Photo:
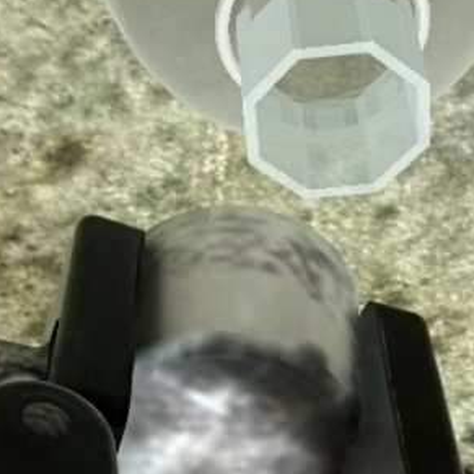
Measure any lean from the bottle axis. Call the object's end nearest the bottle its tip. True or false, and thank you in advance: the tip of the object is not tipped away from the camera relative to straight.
False
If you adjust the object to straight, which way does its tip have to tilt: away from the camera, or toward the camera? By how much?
Toward the camera, 3 degrees
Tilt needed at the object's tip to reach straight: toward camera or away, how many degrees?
Toward, 3°
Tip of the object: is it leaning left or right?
Right.
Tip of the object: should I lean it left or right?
Left.
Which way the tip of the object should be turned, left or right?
It should be turned to the left.
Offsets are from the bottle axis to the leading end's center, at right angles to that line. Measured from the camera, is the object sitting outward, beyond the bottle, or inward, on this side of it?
Outward
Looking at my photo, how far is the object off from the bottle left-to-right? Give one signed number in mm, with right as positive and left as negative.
-14.0 mm
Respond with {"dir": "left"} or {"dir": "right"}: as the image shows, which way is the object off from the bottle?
{"dir": "left"}
